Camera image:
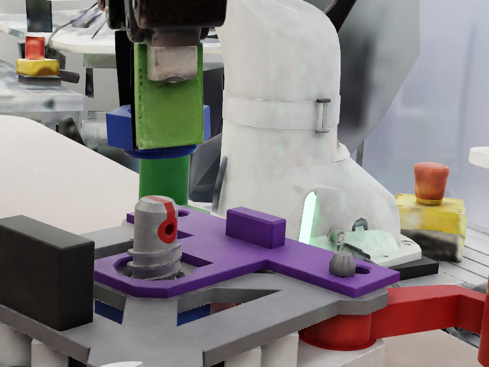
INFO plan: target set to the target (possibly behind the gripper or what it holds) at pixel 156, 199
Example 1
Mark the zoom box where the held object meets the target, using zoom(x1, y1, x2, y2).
zoom(80, 110, 210, 240)
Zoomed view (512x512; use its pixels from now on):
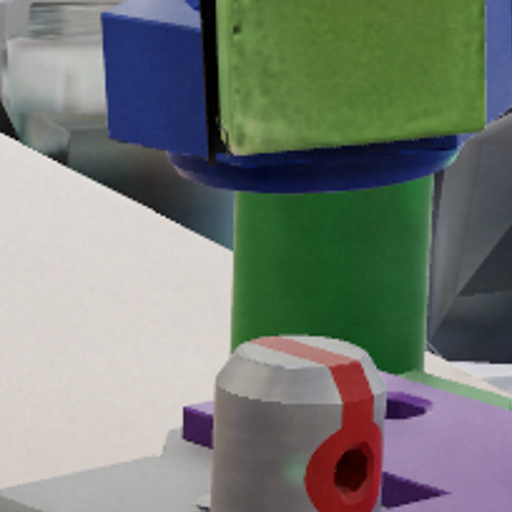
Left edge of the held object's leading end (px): (168, 169)
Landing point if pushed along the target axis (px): (310, 327)
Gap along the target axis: 16 mm

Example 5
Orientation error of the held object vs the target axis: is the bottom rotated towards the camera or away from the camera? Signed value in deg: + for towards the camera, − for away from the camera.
-1
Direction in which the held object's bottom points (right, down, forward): [0.03, 0.97, 0.25]
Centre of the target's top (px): (301, 350)
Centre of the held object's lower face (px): (316, 163)
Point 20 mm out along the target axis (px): (310, 140)

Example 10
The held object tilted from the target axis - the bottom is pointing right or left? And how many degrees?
5 deg right

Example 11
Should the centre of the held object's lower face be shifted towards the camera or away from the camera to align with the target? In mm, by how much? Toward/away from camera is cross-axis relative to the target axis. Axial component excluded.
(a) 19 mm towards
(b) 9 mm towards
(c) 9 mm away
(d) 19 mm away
b

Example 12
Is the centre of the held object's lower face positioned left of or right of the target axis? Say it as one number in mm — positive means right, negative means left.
1
